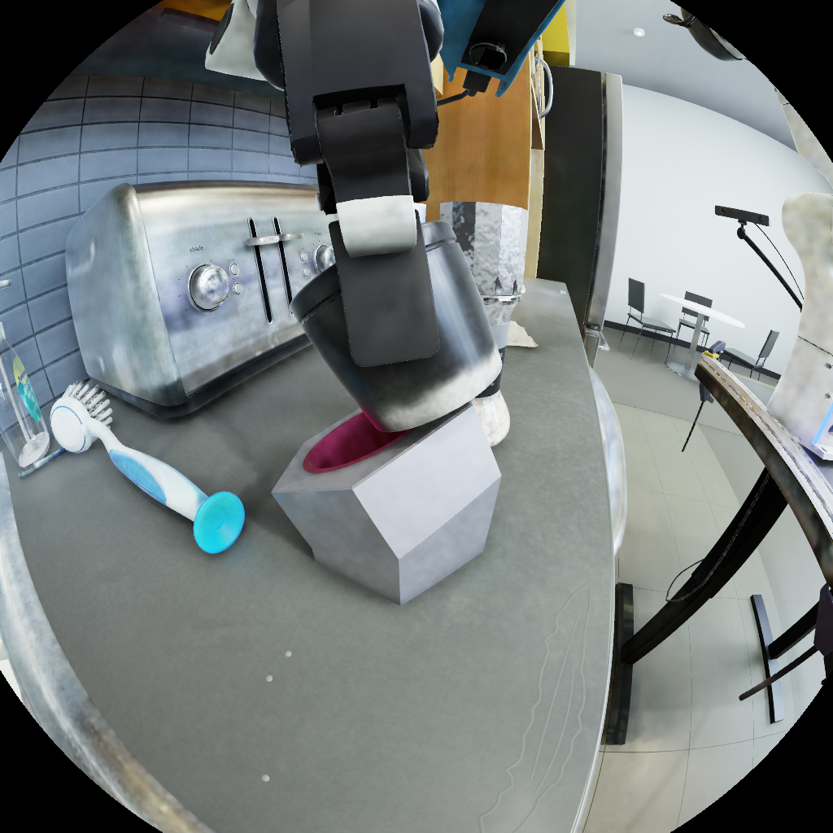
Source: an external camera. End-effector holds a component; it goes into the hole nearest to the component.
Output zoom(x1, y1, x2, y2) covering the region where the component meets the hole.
zoom(220, 250, 730, 760)
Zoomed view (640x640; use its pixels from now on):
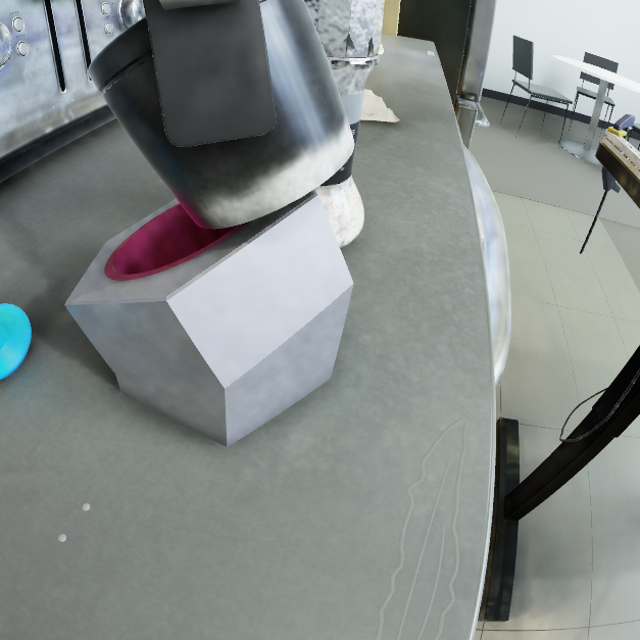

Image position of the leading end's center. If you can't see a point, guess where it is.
(273, 179)

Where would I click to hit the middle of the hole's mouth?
(187, 223)

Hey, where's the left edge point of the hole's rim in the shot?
(113, 260)

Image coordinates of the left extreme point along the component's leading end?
(195, 223)

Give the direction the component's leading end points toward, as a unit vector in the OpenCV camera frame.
[0.46, 0.83, 0.30]

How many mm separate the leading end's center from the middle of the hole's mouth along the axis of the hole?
6.1 mm

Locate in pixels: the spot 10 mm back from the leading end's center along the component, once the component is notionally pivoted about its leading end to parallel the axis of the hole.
(258, 147)

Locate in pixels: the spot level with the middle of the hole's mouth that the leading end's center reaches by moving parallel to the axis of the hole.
(281, 198)

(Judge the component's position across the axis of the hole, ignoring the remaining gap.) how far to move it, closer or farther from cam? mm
farther, 20.9 mm

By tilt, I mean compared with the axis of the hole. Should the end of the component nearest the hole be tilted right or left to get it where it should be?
left

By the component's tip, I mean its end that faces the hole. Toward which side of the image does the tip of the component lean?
Right
